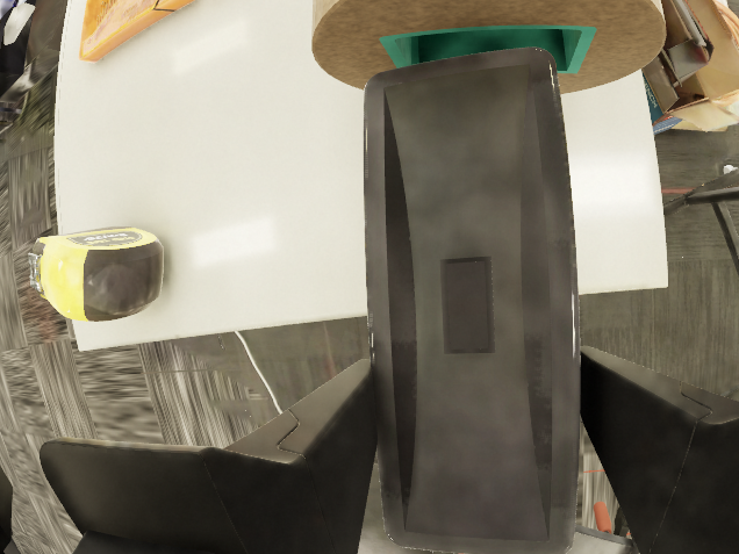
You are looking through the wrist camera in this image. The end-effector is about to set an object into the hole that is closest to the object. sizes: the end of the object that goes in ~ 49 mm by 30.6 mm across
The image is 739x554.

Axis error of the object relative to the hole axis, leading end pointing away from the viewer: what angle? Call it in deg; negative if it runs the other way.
10

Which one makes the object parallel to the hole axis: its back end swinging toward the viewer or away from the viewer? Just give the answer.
away

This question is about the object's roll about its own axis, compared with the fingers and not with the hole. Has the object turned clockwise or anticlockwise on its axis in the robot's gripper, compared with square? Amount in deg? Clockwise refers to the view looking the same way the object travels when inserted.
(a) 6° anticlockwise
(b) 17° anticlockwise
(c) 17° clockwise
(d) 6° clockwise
b

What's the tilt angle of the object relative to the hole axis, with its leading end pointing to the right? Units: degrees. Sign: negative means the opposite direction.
-1

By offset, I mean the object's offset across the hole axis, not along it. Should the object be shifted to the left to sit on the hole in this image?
No

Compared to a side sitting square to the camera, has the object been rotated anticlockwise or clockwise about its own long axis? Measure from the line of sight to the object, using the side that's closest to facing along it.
anticlockwise

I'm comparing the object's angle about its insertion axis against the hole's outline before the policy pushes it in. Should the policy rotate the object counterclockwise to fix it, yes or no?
No.

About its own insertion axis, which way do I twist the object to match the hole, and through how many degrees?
Clockwise, through 8 degrees.

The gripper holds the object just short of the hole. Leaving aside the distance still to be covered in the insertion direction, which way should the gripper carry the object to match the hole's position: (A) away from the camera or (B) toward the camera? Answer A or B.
A

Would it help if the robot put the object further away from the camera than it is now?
Yes
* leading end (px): (468,82)
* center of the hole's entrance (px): (490,52)
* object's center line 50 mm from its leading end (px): (479,259)
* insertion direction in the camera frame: [-0.05, -0.97, -0.23]
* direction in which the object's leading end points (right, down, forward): [-0.05, -1.00, -0.06]
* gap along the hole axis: 11 mm
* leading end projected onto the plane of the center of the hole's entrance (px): (465,47)
